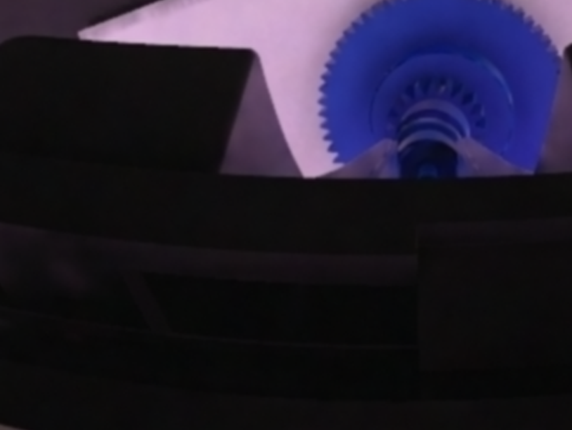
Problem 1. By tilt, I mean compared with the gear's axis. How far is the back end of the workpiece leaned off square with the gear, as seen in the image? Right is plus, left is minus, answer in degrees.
5°

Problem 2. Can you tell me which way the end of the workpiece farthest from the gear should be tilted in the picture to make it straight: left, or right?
Left

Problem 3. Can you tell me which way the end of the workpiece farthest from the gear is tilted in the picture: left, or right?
Right

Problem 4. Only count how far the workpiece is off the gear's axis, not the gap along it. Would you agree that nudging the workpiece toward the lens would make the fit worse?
No
